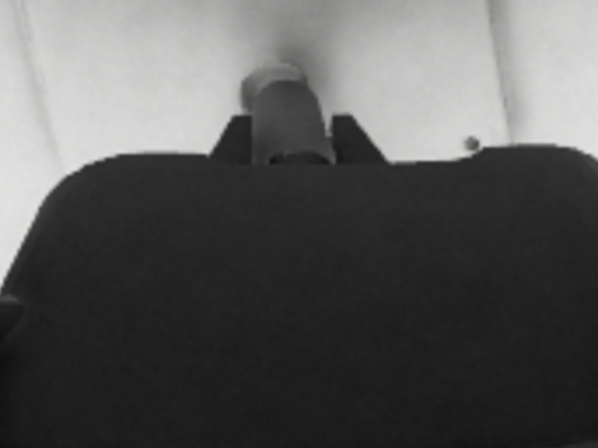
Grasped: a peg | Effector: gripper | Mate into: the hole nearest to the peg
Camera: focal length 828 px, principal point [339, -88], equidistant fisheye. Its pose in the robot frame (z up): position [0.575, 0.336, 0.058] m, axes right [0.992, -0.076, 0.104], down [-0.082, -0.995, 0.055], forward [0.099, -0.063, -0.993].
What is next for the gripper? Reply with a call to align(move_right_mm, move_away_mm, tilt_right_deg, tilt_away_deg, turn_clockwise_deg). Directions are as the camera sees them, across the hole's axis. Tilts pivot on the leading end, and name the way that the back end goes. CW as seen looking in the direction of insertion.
align(-2.0, -3.0, 0, 0, 0)

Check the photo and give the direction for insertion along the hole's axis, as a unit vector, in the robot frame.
[0.00, 0.00, -1.00]

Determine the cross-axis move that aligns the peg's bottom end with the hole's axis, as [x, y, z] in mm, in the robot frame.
[-2.1, 3.0, 0.0]
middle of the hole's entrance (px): [275, 97]
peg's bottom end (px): [286, 111]
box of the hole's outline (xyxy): [239, 62, 311, 131]
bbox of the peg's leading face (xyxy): [251, 79, 320, 143]
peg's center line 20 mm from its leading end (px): [290, 139]
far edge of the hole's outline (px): [280, 131]
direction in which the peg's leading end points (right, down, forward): [-0.10, -0.06, 0.99]
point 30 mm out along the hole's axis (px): [280, 137]
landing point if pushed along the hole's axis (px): [285, 108]
